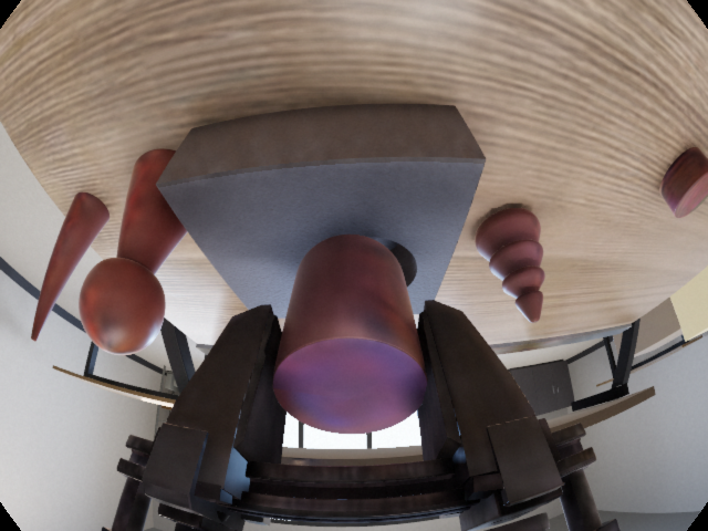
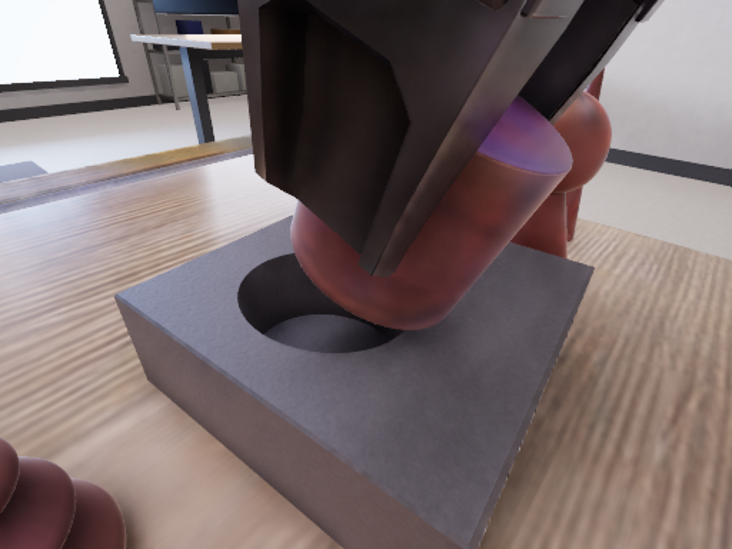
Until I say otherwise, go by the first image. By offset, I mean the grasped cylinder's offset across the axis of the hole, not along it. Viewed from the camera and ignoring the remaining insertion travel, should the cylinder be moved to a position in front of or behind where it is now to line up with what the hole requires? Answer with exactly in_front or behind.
behind
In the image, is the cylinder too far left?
Yes
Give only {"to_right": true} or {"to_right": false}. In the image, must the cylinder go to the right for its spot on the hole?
{"to_right": true}
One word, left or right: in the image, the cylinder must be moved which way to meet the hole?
right
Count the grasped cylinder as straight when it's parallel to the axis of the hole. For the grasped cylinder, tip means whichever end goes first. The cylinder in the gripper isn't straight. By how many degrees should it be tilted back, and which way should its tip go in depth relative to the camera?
24°, tip toward the camera
